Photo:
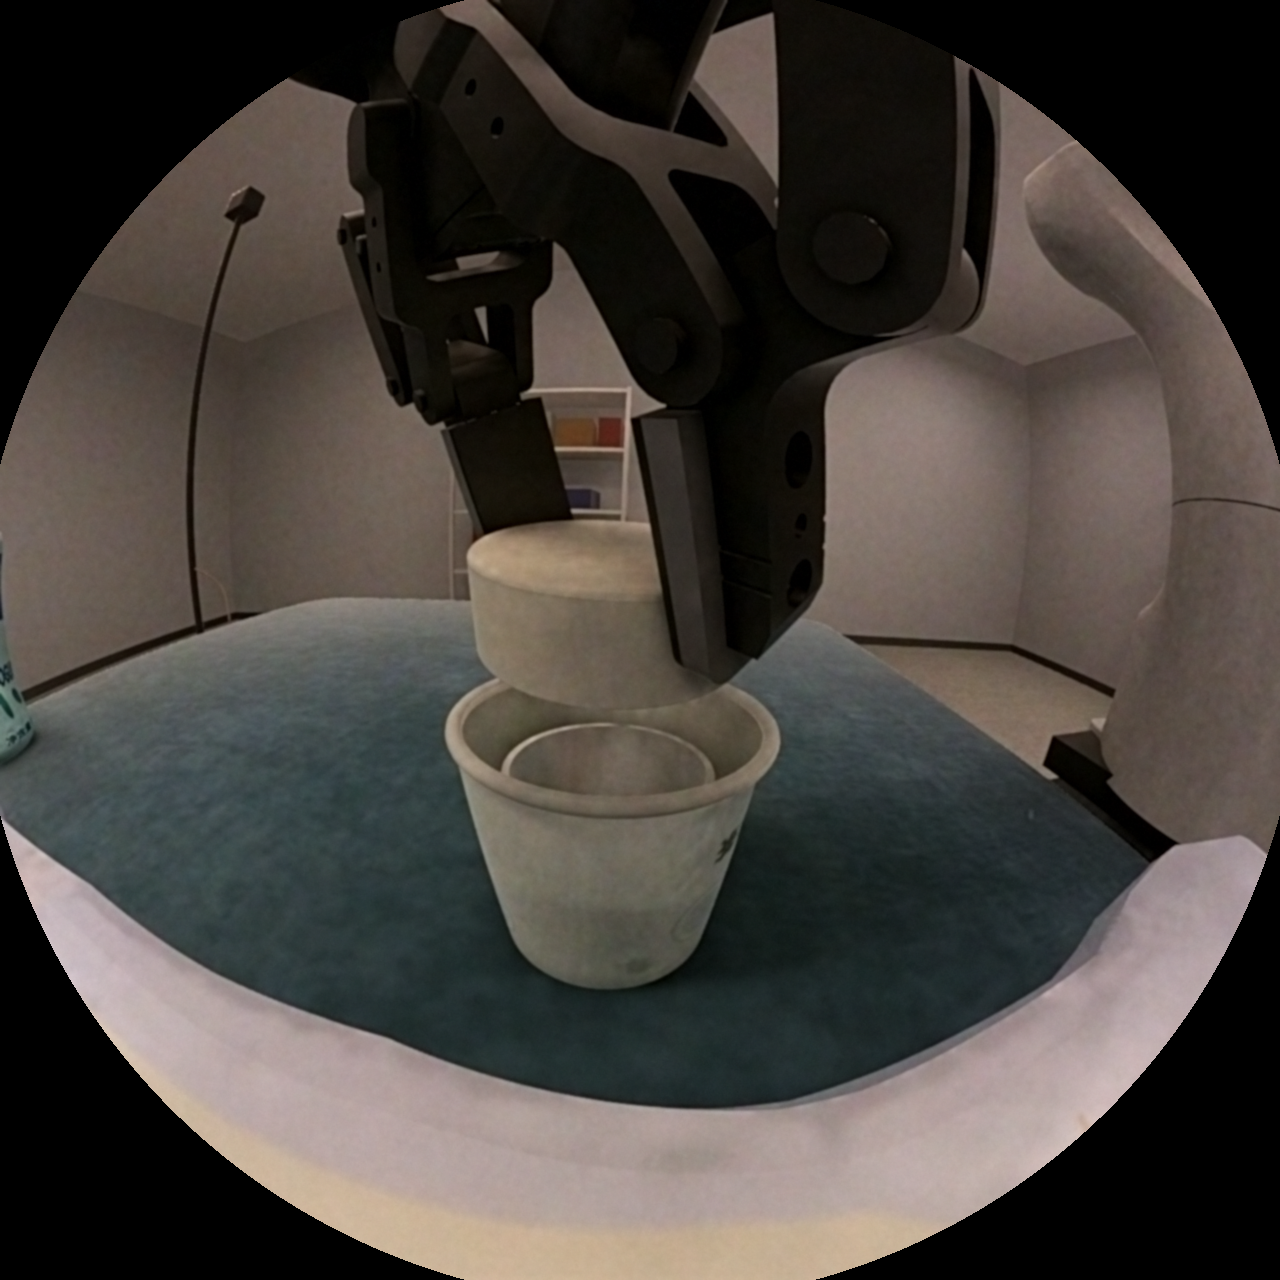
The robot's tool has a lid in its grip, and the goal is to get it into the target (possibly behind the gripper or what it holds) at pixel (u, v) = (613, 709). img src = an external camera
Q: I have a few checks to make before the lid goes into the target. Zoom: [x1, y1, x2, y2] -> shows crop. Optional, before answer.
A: [190, 400, 740, 950]
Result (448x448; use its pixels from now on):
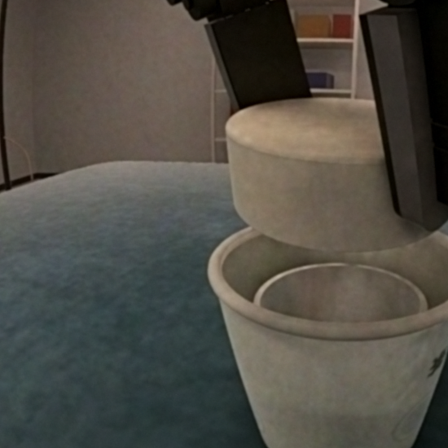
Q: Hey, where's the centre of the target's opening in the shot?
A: (344, 252)
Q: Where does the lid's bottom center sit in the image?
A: (342, 193)
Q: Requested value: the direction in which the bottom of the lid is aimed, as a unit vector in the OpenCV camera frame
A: [-0.07, 0.91, 0.41]
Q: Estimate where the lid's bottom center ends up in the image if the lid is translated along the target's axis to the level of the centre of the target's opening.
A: (340, 259)
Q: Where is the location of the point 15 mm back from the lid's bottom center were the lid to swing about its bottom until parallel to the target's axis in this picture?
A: (344, 132)
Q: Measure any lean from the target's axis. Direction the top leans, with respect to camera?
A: Toward the camera.
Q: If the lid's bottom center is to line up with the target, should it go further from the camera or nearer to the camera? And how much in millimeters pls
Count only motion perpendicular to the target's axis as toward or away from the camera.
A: Further, 4.5 mm
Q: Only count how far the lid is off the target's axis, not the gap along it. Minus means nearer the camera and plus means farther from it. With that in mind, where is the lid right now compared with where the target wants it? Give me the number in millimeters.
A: -4.5 mm
